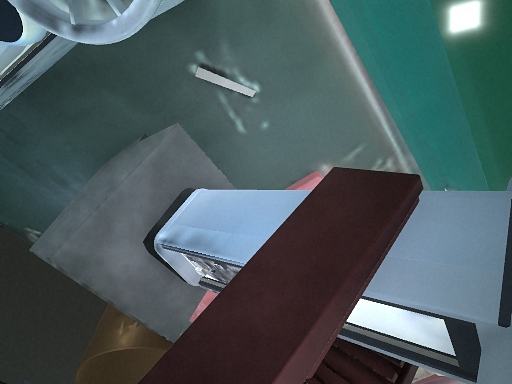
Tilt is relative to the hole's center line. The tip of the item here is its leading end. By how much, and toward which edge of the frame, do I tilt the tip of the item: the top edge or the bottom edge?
4° toward the bottom edge
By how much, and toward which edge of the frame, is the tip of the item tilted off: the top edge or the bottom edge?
4° toward the top edge
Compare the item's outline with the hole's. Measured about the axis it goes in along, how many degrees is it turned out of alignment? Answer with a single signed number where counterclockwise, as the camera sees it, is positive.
-3 degrees
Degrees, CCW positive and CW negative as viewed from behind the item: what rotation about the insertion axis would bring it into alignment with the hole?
3°
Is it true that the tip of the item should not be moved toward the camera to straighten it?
Yes
